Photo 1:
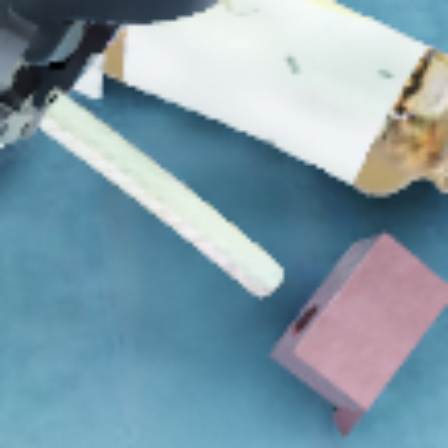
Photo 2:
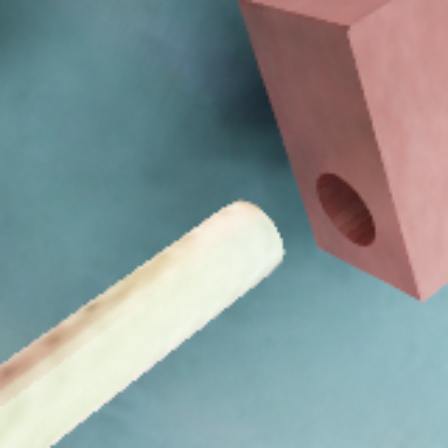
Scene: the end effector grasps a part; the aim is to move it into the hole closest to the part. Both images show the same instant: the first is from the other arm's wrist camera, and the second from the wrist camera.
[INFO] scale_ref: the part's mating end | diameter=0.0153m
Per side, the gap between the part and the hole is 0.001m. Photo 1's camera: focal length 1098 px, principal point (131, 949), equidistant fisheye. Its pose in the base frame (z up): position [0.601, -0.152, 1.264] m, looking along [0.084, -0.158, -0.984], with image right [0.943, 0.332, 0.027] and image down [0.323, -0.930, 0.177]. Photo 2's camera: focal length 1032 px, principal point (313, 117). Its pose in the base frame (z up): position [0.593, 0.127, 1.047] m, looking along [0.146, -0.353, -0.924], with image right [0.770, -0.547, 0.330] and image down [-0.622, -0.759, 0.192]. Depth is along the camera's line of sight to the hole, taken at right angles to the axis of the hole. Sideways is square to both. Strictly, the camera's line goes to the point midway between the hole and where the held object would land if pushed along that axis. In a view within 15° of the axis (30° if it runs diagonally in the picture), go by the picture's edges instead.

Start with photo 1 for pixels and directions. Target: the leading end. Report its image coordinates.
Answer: (273, 285)

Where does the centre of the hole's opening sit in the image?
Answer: (304, 321)

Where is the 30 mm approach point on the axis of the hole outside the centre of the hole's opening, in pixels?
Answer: (242, 274)

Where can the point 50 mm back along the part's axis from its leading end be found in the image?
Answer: (174, 203)

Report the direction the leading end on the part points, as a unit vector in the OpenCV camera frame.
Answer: [0.76, 0.42, 0.49]

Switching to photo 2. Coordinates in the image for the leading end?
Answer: (261, 229)

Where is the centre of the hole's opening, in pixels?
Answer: (345, 209)

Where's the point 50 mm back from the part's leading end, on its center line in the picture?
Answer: (50, 387)

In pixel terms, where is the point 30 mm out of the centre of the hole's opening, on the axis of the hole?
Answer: (230, 293)

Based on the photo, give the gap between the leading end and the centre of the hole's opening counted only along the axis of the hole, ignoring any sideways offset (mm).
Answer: 17.4 mm

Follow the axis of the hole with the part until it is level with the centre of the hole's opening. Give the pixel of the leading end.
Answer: (326, 183)

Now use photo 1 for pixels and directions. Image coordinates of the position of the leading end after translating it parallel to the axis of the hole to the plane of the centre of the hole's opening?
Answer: (308, 312)

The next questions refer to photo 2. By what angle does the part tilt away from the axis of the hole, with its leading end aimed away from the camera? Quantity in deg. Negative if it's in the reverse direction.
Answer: 6.4

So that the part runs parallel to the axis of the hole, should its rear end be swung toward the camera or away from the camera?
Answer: Away

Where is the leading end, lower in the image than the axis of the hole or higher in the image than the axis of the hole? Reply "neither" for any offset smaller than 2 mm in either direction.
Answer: Higher

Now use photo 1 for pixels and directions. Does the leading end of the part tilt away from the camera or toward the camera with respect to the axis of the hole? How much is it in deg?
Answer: Away, 5.3°

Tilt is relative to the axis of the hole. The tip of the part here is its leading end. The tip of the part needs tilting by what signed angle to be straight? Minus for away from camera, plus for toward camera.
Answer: +5.3°
